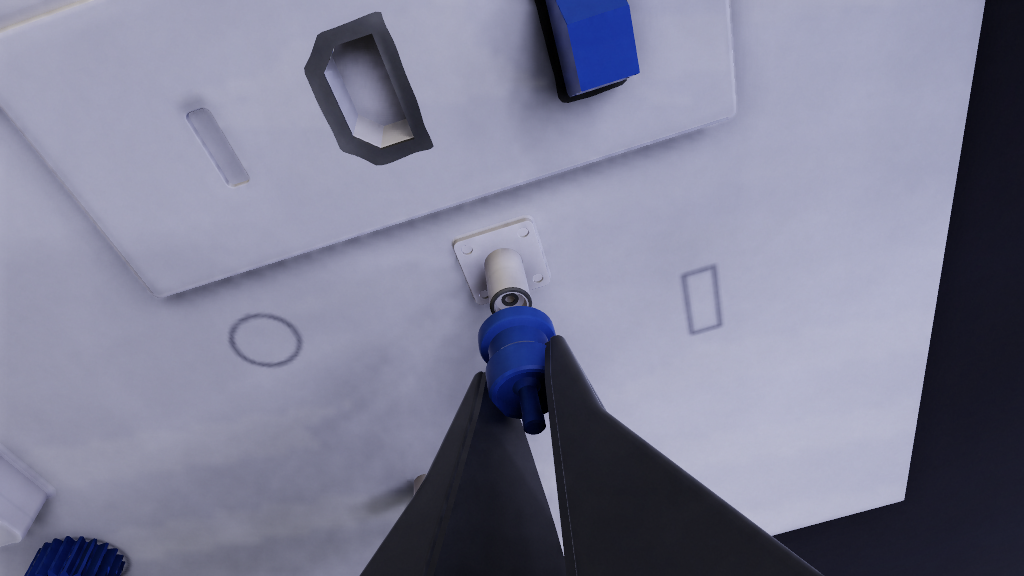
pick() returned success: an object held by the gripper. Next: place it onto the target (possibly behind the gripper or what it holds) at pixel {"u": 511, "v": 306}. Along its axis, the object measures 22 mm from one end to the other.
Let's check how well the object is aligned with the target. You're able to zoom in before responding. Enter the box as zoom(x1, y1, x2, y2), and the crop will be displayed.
zoom(430, 220, 710, 500)
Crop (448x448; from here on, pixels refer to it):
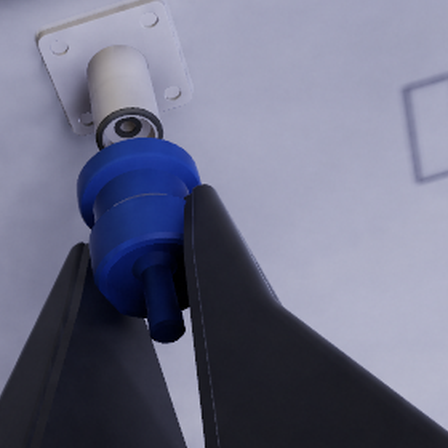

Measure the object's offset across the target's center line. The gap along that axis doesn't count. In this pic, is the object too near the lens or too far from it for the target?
Too near

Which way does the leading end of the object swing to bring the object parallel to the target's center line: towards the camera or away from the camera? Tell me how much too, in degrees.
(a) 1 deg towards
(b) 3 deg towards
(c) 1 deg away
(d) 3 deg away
d

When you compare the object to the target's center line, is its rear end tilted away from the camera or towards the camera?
Away

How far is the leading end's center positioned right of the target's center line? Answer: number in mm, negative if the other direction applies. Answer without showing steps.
0

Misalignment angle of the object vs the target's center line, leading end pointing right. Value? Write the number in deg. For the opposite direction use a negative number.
0

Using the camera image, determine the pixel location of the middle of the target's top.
[130, 137]

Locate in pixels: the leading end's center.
[137, 181]

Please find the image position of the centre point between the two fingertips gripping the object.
[172, 256]

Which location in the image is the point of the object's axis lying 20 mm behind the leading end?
[165, 319]

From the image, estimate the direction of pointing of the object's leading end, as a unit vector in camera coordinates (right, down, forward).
[-0.13, -0.62, 0.78]

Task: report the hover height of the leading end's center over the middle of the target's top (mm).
11 mm

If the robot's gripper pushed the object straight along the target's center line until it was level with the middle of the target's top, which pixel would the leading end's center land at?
[126, 126]

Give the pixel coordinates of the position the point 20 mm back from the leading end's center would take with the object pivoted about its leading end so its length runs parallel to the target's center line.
[162, 312]
